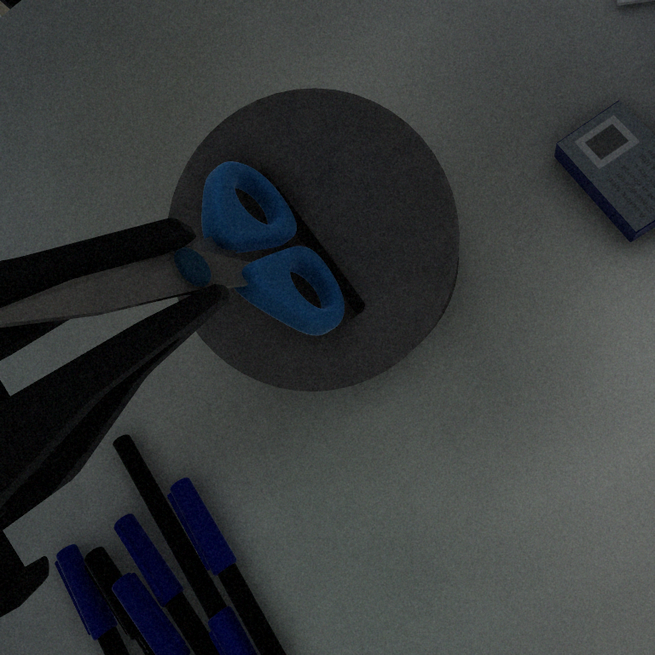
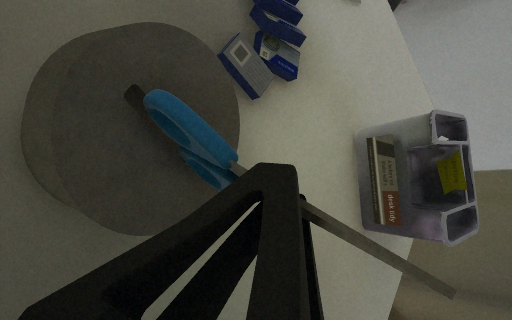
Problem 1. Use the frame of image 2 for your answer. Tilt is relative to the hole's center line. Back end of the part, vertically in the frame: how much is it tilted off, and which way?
10°, down

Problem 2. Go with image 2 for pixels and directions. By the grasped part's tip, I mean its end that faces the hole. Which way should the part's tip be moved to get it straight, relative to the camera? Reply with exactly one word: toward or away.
toward

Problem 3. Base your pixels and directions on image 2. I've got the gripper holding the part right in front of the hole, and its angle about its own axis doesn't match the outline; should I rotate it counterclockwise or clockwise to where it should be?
Rotate it 4° counterclockwise.

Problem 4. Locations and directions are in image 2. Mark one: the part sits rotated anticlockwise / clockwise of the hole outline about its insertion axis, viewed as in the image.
clockwise
